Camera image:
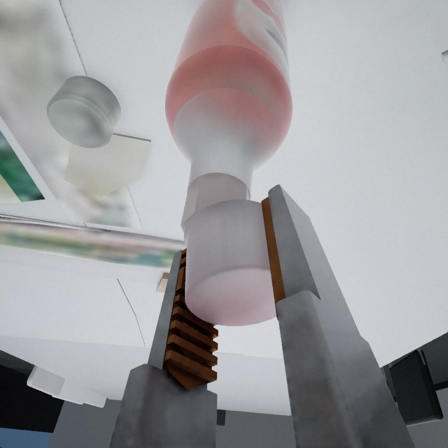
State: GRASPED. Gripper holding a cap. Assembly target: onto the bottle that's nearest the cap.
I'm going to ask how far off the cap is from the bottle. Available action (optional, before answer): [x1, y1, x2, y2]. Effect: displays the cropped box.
[90, 150, 340, 400]
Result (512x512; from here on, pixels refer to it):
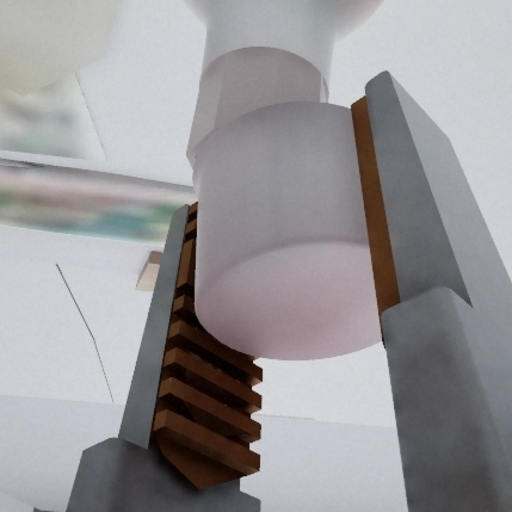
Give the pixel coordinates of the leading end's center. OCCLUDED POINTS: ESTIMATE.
x=296, y=179
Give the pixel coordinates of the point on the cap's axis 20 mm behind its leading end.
x=309, y=294
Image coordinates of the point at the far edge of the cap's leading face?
x=289, y=241
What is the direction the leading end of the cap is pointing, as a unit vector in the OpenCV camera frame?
[-0.06, -0.71, 0.70]
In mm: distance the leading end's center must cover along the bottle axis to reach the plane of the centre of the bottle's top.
8.4 mm
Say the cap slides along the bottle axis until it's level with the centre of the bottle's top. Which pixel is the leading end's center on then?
x=299, y=137
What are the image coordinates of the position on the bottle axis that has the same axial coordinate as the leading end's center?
x=250, y=209
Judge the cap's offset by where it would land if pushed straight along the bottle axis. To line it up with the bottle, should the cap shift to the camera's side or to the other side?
the other side
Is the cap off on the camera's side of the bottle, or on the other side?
the camera's side
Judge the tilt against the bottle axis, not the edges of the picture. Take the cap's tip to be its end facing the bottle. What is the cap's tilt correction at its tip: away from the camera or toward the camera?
The tip needs 8° toward the camera.
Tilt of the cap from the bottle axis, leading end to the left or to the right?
Left
